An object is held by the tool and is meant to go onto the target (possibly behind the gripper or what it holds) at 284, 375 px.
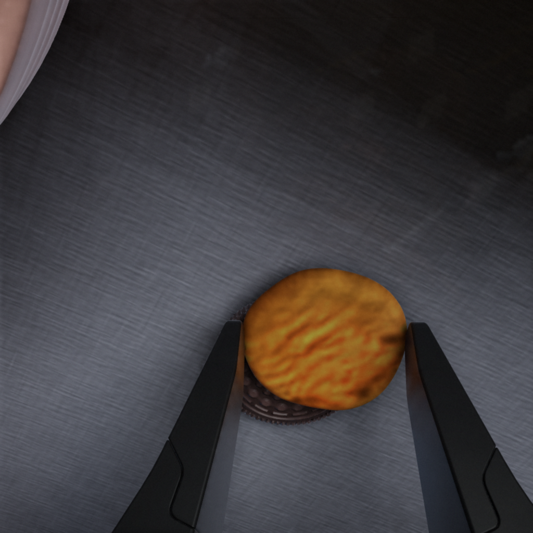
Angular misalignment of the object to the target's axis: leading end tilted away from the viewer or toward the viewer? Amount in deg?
0 degrees

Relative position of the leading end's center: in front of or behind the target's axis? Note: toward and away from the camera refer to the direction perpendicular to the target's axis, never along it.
in front

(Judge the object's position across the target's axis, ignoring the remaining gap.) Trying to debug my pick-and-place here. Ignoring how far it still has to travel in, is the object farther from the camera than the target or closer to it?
Closer
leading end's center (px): (324, 336)
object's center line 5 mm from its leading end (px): (324, 347)
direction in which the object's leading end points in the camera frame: [0.06, -0.44, 0.90]

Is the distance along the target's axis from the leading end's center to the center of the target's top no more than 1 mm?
yes
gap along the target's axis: 0.0010 m
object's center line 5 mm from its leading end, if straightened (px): (325, 347)
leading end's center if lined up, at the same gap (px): (284, 377)
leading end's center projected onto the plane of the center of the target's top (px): (324, 334)
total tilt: 1 degree
